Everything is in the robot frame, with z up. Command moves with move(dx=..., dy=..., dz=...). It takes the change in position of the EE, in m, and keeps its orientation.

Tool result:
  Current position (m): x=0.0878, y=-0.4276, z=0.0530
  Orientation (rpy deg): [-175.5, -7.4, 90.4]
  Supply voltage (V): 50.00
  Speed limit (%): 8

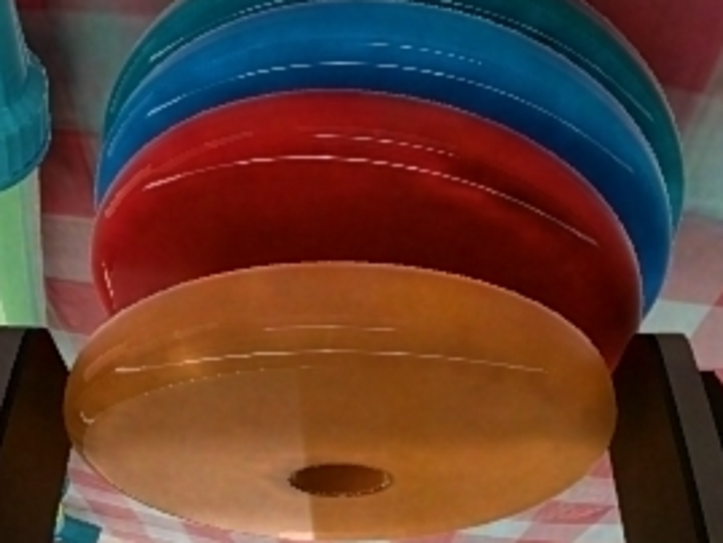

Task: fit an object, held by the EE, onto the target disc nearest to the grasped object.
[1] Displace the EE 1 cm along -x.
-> move(dx=-0.0100, dy=0.0000, dz=0.0000)

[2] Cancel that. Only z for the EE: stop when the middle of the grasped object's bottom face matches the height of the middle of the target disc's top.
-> move(dx=0.0000, dy=0.0000, dz=-0.0109)
